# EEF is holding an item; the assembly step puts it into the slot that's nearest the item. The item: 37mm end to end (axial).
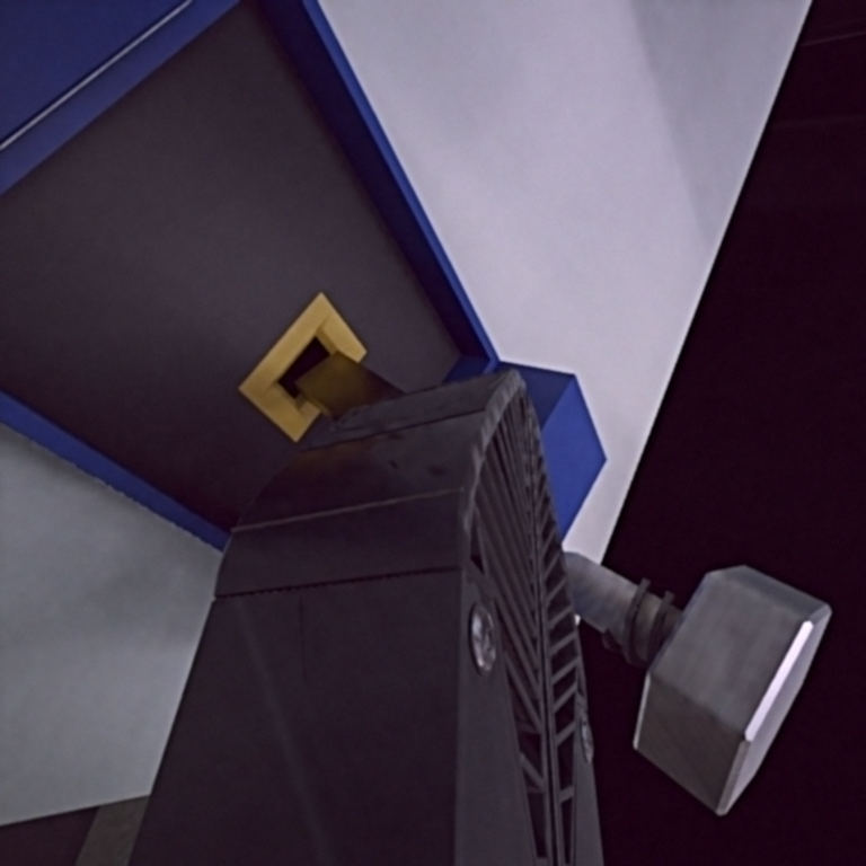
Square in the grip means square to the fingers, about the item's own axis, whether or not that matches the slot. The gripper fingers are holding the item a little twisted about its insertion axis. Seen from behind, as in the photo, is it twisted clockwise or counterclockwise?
Clockwise
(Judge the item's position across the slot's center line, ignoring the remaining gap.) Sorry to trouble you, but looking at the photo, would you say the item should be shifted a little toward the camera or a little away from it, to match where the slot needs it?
toward
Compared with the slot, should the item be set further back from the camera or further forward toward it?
Further forward
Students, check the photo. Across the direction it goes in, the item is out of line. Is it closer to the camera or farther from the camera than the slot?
Farther
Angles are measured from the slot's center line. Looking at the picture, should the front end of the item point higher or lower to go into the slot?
lower
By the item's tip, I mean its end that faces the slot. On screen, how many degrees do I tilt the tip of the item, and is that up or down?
11°, down
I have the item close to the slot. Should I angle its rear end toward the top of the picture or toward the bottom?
Top
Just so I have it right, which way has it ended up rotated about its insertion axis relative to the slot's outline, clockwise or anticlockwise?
Clockwise
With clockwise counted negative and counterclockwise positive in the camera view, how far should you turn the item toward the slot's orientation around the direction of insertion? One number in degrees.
+9°
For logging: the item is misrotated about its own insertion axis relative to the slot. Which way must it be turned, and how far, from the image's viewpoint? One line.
counterclockwise 9 degrees
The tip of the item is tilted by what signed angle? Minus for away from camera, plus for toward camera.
-4°
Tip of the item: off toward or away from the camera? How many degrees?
Away, 4°
